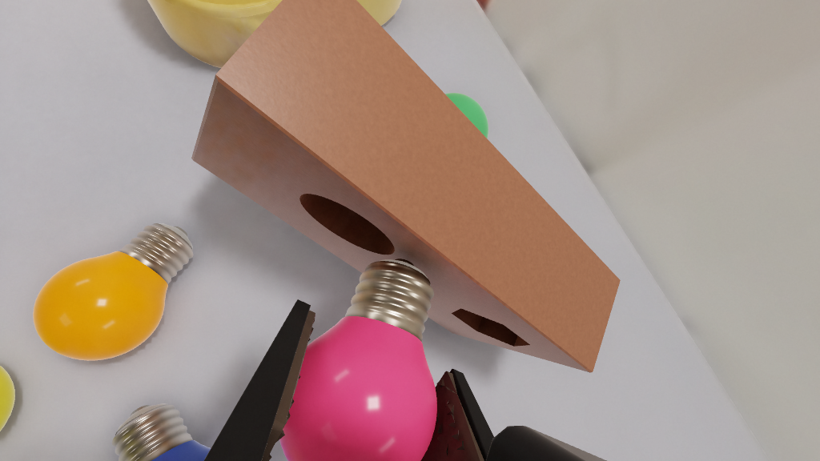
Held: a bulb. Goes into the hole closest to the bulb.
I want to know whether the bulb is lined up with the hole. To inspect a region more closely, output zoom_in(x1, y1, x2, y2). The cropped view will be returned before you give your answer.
zoom_in(170, 51, 580, 461)
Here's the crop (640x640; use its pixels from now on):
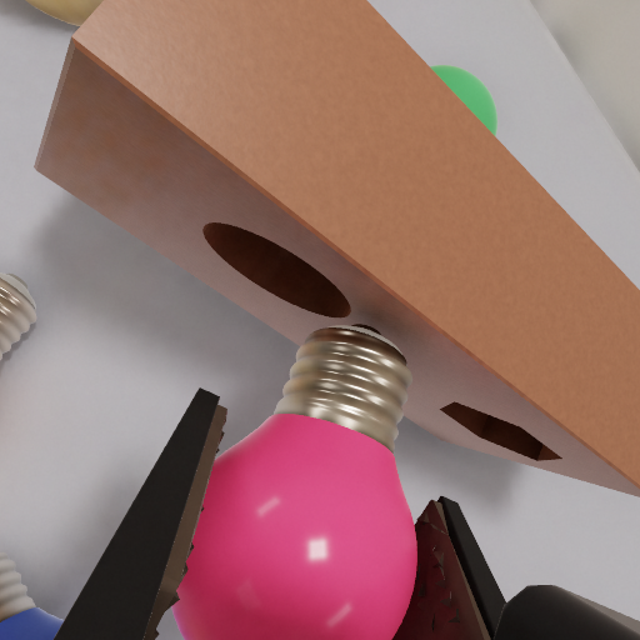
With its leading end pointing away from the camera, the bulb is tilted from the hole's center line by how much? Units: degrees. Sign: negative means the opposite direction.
10.8
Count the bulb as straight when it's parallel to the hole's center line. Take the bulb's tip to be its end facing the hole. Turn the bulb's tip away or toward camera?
toward
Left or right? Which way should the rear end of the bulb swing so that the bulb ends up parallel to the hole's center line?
left
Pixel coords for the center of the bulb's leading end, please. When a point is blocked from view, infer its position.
[366, 329]
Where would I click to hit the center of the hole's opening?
[276, 273]
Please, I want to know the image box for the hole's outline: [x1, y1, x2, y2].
[202, 222, 351, 317]
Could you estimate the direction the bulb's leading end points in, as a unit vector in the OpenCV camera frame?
[0.27, -0.83, 0.49]
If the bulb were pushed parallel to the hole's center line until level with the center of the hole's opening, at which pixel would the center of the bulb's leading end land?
[370, 322]
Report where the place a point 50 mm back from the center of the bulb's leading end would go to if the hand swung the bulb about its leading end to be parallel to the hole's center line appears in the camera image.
[246, 556]
